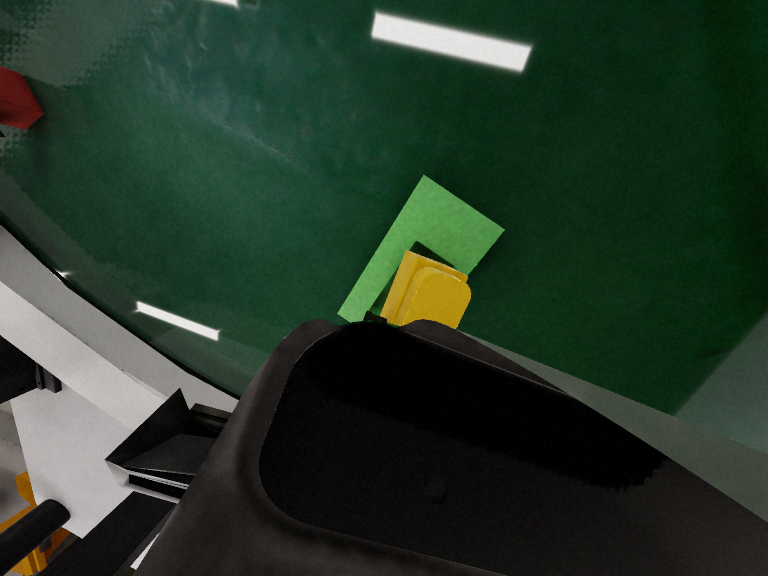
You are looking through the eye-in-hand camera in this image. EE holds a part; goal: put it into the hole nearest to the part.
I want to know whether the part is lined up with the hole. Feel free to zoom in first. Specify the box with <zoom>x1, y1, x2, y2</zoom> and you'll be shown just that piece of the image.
<zoom>300, 200, 500, 400</zoom>
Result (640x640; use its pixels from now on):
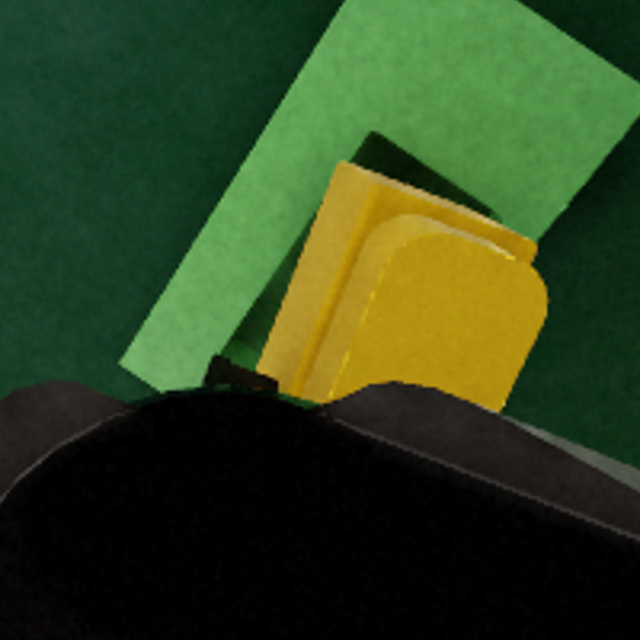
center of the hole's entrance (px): [352, 292]
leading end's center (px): [350, 314]
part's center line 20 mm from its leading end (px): [367, 344]
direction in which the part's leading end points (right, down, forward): [-0.06, -0.26, 0.96]
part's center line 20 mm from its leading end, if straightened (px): [343, 345]
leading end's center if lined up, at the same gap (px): [349, 303]
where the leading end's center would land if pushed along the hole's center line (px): [352, 303]
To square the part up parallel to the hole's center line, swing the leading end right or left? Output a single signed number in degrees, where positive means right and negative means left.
13
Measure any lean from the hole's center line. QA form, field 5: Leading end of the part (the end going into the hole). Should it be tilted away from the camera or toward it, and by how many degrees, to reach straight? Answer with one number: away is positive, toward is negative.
-3°
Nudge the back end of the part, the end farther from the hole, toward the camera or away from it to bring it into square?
Away from it
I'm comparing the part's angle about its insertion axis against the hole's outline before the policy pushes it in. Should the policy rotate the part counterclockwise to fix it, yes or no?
No.
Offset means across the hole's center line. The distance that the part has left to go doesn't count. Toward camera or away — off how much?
2.7 mm away from the camera.
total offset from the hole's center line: 2.8 mm
